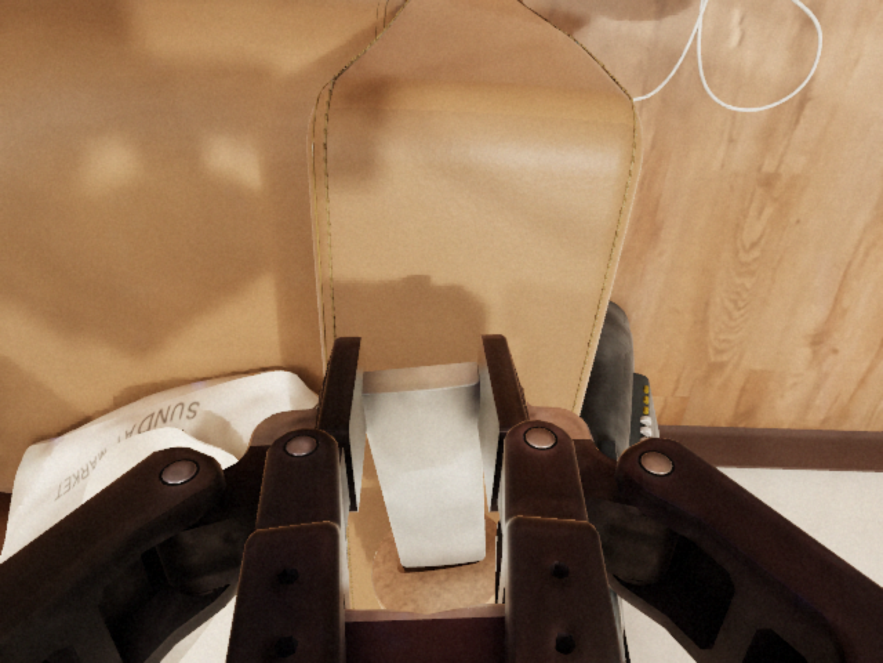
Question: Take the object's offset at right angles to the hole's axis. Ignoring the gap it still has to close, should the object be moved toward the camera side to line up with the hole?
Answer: No
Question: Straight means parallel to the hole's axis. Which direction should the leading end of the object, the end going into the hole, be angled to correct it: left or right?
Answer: right
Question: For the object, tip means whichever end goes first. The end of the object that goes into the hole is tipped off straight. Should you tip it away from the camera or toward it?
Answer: toward
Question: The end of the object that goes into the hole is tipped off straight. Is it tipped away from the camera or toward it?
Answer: away
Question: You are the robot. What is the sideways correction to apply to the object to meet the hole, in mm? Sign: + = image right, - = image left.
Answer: -1.7 mm
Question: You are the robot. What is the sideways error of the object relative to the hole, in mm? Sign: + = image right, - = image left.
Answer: +1.7 mm
